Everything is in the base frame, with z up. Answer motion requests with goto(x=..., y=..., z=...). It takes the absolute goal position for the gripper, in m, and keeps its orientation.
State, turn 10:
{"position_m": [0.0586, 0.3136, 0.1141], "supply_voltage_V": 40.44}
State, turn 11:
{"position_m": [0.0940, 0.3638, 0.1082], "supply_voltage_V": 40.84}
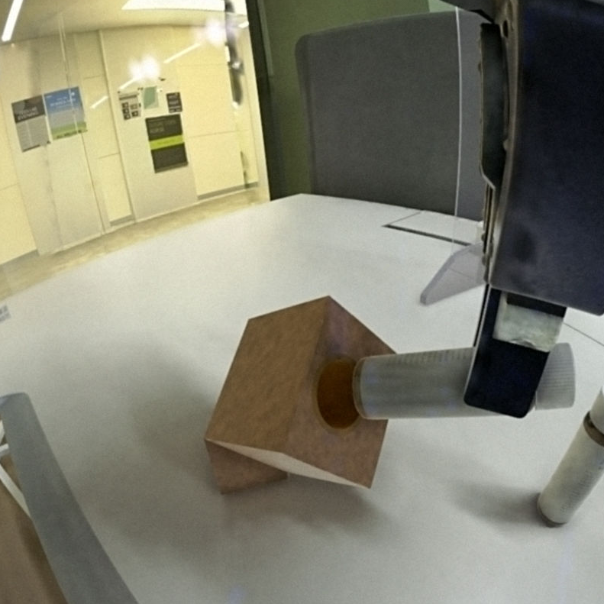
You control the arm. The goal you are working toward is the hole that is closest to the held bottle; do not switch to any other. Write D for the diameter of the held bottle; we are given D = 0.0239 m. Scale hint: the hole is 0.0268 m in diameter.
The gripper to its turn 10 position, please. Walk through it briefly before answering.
Now at [0.0940, 0.3638, 0.1082]
Move by [-0.0354, -0.0502, 0.0059]
x: 0.0940 - 0.0354 = 0.0586
y: 0.3638 - 0.0502 = 0.3136
z: 0.1082 + 0.0059 = 0.1141
Answer: goto(x=0.0586, y=0.3136, z=0.1141)
